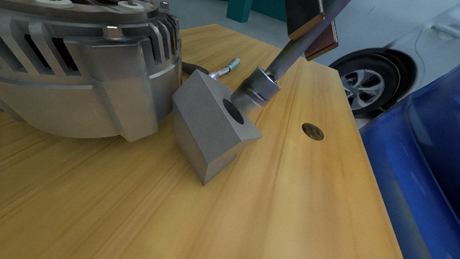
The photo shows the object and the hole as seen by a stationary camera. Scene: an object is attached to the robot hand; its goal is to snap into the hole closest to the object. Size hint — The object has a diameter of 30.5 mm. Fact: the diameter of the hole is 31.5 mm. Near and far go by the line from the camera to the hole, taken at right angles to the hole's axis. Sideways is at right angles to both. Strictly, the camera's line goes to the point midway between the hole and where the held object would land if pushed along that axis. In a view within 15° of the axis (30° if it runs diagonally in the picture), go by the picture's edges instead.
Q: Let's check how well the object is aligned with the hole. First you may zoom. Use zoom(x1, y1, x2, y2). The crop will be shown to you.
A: zoom(200, 0, 400, 200)
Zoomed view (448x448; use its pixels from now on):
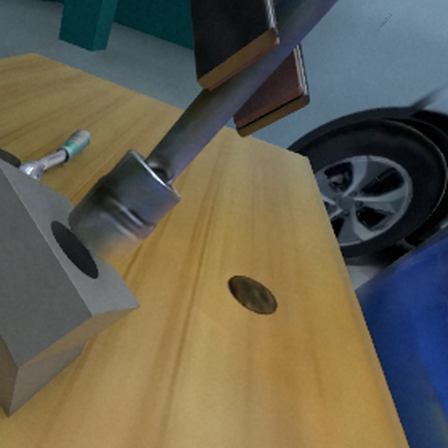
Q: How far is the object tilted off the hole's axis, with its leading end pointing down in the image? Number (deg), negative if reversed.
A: 7
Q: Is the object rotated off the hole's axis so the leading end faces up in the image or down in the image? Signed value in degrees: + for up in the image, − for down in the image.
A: -7
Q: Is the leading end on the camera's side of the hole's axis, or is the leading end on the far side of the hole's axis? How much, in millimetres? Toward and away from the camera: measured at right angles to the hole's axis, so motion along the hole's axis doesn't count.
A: Hard to tell from this view: somewhere between 0.0 mm and 11.0 mm to the far side. I'd look again from closer, or from another side.
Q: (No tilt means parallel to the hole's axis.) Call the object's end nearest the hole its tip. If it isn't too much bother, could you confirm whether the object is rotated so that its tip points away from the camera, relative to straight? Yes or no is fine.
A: Yes
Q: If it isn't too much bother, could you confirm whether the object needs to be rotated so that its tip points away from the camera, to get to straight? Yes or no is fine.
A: No
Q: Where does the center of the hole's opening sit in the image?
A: x=75, y=249
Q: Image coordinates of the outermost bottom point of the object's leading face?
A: x=119, y=263
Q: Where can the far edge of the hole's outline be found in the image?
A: x=82, y=243
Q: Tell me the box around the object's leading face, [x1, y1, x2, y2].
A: [67, 213, 120, 265]
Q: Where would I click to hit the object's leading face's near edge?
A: x=85, y=247
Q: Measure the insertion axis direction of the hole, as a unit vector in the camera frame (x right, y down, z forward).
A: [-0.74, 0.57, 0.37]
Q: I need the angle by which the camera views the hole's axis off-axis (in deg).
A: 74 degrees
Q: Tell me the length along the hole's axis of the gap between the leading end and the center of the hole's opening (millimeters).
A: 8.9 mm
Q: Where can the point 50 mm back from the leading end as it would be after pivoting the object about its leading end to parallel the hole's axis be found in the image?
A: x=196, y=155
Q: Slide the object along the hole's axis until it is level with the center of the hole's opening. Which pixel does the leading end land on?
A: x=79, y=251
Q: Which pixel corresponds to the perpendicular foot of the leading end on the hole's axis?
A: x=91, y=236
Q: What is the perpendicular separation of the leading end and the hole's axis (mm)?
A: 2.6 mm
